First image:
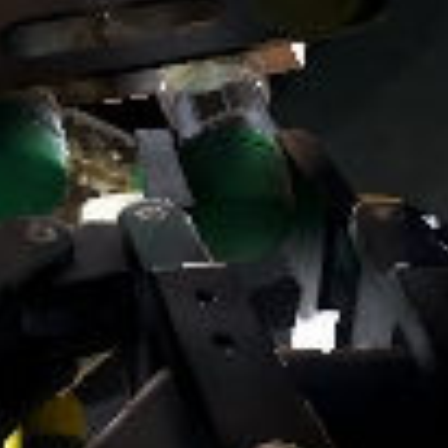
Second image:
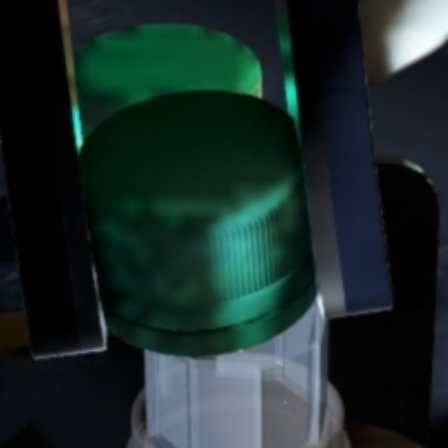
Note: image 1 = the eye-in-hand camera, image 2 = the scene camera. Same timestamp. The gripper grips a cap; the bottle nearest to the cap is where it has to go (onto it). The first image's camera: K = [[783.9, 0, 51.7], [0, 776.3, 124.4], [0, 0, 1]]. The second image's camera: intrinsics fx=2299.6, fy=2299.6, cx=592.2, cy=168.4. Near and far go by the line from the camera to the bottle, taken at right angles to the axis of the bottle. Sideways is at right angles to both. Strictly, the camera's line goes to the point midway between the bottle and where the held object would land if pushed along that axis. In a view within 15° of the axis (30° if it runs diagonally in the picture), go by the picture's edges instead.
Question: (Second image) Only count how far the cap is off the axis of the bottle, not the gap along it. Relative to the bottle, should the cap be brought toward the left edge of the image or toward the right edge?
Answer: It should be brought toward the right edge.
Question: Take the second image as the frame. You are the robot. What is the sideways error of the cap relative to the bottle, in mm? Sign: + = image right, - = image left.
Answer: -3 mm
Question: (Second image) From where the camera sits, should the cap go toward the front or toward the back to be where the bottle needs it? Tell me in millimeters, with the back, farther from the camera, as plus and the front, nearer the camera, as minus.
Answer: +1 mm
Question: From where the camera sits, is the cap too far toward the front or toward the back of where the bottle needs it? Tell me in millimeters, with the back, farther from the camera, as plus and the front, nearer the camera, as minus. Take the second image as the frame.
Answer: -1 mm
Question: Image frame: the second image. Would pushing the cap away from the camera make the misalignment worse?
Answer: No
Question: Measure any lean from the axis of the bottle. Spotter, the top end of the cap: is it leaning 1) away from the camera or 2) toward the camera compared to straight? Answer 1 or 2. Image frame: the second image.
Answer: 2
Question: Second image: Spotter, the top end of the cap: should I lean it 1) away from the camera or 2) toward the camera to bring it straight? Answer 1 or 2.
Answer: 1
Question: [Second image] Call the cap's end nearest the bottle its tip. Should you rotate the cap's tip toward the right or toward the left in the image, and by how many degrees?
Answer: Toward the left, 5°
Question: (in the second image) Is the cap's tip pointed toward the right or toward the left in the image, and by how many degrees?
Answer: Toward the right, 5°
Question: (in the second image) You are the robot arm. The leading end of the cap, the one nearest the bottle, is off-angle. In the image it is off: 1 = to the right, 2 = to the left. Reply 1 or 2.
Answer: 1
